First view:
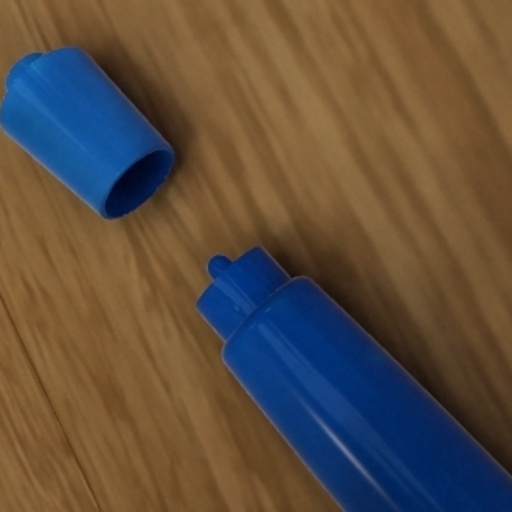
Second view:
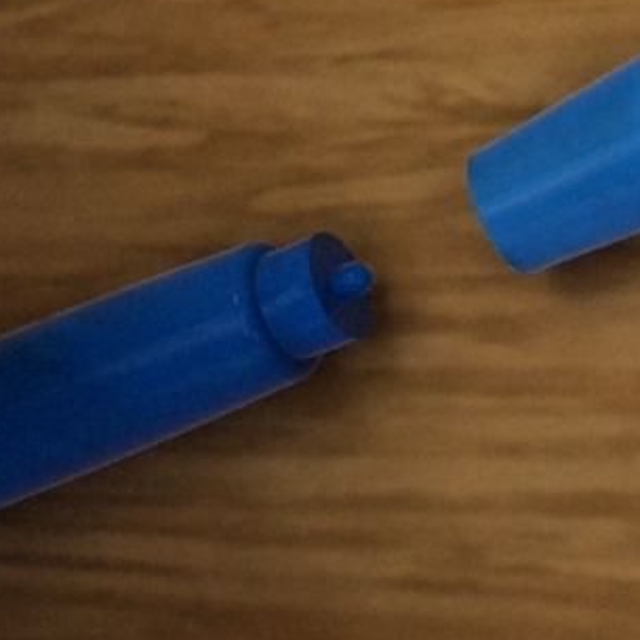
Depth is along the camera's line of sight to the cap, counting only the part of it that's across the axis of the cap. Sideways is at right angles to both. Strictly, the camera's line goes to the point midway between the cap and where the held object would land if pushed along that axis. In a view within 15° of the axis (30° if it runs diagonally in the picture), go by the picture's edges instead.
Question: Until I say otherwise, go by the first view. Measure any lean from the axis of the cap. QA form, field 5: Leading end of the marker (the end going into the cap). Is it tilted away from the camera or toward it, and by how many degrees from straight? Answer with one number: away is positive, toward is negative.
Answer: -2°

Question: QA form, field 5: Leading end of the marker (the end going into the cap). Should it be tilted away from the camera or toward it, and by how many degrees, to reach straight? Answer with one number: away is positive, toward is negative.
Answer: 2°

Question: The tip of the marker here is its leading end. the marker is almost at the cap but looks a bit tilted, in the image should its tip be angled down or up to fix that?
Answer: its tip should be angled down.

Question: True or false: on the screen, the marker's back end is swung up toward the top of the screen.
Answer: False
